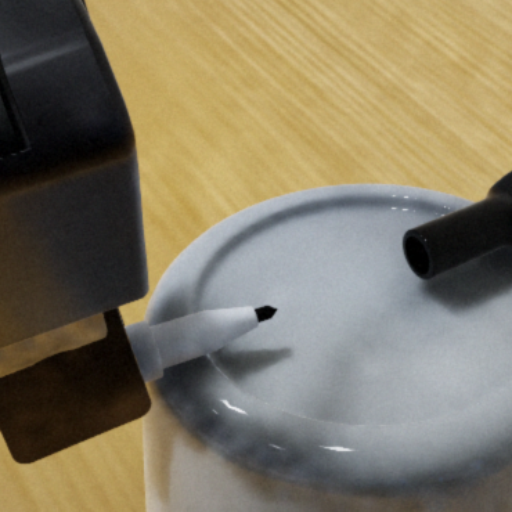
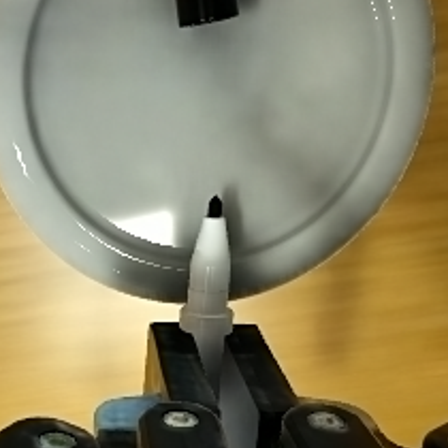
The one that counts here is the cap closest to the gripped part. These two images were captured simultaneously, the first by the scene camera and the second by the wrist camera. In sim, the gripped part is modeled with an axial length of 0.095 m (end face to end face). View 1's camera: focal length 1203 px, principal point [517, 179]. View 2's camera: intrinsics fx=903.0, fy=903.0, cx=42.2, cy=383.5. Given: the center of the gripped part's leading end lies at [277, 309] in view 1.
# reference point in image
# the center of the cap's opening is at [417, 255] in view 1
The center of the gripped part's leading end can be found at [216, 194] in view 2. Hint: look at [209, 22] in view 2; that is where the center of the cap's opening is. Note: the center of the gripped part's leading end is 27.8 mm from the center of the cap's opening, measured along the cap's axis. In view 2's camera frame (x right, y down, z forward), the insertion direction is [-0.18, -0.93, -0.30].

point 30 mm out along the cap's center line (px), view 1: [273, 316]
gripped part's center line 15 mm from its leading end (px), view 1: [190, 336]
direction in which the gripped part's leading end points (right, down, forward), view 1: [0.87, -0.26, 0.41]
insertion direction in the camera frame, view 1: [0.76, -0.31, 0.57]
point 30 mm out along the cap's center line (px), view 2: [231, 204]
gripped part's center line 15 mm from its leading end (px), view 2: [209, 277]
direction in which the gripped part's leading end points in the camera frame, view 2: [0.01, -0.93, -0.37]
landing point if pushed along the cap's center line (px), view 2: [194, 25]
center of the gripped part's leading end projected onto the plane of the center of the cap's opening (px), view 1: [410, 253]
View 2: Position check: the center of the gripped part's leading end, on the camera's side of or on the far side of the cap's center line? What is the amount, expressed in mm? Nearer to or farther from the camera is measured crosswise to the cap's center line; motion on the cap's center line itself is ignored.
0.5 mm to the far side
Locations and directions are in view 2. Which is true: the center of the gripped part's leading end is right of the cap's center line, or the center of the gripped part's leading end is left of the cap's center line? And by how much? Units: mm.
2.3 mm left
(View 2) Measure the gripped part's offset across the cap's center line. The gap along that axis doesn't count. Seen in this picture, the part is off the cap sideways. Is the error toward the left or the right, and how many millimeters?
Toward the left, 2.3 mm
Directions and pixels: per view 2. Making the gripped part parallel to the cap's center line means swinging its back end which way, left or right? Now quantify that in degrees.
11.5 degrees right
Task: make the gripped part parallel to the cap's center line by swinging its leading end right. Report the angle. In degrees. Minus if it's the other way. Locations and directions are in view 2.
-11.5
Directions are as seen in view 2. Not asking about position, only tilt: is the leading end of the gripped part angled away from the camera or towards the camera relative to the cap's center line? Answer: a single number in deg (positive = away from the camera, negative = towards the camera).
-1.7
